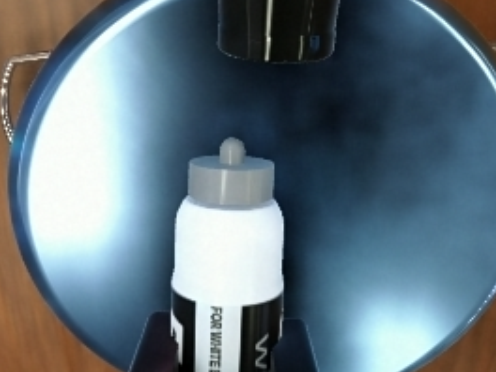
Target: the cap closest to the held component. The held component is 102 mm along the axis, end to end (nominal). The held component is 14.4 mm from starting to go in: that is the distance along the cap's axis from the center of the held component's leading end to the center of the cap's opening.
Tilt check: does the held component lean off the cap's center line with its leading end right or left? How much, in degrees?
Left, 1 degree
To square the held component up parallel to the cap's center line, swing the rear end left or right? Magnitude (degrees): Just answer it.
Left, 1 degree
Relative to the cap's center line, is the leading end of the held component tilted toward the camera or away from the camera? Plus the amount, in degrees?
Away, 15 degrees
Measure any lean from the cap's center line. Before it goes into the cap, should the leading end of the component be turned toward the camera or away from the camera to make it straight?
toward
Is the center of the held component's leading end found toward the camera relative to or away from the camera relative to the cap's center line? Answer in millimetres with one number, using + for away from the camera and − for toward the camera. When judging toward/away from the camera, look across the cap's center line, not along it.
+3
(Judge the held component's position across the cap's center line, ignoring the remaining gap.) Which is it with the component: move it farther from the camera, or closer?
Move it closer to the camera, 3 mm.
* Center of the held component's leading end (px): (232, 137)
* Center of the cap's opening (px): (275, 48)
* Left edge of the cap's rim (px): (222, 46)
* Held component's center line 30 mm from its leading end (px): (226, 325)
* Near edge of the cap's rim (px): (276, 62)
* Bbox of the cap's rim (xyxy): [222, 37, 327, 62]
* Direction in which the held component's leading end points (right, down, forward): [0.03, -0.98, -0.17]
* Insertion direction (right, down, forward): [0.03, -0.91, -0.42]
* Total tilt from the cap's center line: 15 degrees
